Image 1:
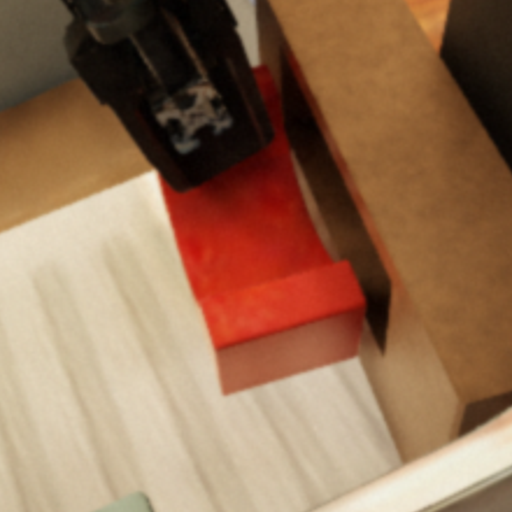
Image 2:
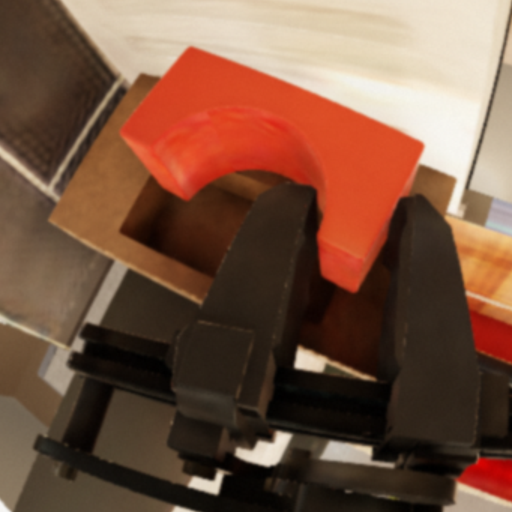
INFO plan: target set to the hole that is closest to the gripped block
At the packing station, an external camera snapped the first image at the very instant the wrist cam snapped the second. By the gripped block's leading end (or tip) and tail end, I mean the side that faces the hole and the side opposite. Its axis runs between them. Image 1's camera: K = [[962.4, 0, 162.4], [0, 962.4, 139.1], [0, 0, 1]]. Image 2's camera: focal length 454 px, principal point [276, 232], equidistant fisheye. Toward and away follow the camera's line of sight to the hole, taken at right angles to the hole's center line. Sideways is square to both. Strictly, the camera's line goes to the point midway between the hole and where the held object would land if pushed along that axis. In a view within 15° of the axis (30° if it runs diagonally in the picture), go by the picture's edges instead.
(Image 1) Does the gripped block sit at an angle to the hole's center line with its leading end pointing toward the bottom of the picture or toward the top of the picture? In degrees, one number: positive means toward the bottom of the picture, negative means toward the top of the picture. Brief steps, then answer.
Leading end at [311, 205]
30 mm back along its center line: [178, 244]
If it were straight, that would be at [178, 243]
The difference has a component of 1.0 px toward the bottom of the picture
At about 4.67 px/mm, that's 1.0 / 4.67 = 0.2 mm
Its tail end leans asin(0.2 / 30) = 0° that way
So: 0

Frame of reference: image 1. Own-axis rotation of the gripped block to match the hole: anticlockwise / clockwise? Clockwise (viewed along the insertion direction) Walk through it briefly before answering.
Across its leading end, its midline runs from [267, 97] to [363, 333]
Matched to the hole, that would run from [268, 106] to [364, 325]
So it's rolled about 6° clockwise
So: anticlockwise

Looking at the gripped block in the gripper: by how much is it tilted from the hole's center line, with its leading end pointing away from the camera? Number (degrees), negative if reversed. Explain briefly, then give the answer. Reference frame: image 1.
If it were straight, the gripped block would be seen about 80° from end-on
It's seen about 80° from end-on
Its tail end leans 80 - 80 = 0°
So: 0

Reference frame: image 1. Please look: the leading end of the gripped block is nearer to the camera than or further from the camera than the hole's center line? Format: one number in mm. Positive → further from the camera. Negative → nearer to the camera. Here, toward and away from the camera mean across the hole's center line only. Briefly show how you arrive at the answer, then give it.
Image 1: leading end at [311, 205], hole at [329, 193]
Image 2: leading end at [279, 192], hole at [234, 227]
Let g be the gap along the axis, d the offset away from image 1's camera, and s the offset downward in image 1
s ≈ 1.4 mm
In image 1 it looks 4.4 mm out along the axis: 0.98 g + 0.2 d = 4.4
In image 2 it looks 14.9 mm across the axis (right is positive): 1.0 d + 0.01 s = 14.9
Solving: g = 1.5 mm, d = 14.9 mm
So: 14.9

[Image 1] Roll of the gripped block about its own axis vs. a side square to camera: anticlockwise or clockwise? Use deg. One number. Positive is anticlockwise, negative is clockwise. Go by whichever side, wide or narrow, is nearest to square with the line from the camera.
28
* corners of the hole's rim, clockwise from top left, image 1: [279, 41], [392, 283], [384, 360], [283, 128]
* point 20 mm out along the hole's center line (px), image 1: [234, 220]
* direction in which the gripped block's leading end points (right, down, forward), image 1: [0.96, -0.27, 0.05]
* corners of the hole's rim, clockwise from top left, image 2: [166, 147], [364, 223], [319, 326], [117, 232]
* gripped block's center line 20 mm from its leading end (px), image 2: [268, 156]
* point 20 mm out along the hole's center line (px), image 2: [216, 198]
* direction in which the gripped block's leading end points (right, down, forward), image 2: [0.12, 0.33, 0.94]
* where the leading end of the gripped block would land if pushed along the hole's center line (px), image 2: [279, 195]
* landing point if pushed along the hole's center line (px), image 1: [317, 204]

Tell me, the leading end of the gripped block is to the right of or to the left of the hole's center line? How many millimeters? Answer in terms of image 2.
14.5 mm right

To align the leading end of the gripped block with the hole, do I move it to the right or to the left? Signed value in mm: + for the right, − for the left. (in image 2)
-14.5
